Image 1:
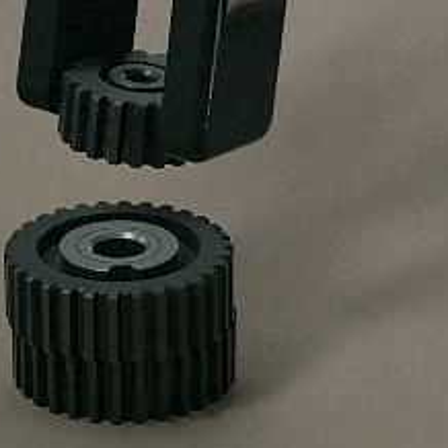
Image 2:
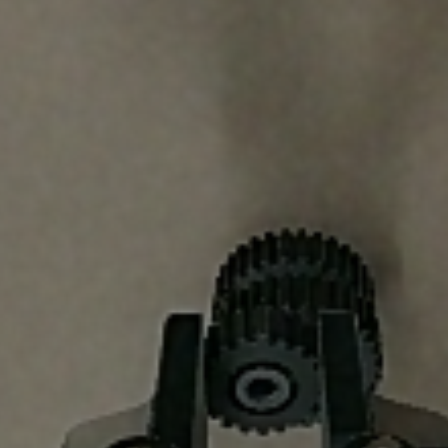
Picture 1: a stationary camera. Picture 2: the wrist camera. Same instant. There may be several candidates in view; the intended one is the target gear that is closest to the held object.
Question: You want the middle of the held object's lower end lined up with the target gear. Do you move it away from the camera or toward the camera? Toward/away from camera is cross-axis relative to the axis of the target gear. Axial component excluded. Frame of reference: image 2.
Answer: Away

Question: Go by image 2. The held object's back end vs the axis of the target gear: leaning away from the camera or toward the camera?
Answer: Toward

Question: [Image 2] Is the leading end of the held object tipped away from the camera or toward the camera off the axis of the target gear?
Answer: Away

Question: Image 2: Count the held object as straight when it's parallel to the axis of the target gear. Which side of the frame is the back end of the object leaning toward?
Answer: Right

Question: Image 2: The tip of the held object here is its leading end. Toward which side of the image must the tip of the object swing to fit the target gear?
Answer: Right
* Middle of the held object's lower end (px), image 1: (134, 138)
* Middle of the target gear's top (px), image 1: (119, 244)
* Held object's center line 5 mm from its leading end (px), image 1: (138, 106)
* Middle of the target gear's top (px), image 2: (296, 371)
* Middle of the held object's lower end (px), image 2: (260, 354)
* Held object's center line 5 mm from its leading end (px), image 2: (261, 372)
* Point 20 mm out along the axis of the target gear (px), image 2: (295, 446)
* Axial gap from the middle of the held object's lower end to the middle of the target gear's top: 10.1 mm
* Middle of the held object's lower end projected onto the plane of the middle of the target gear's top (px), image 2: (262, 318)
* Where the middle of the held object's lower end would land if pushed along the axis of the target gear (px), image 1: (135, 203)
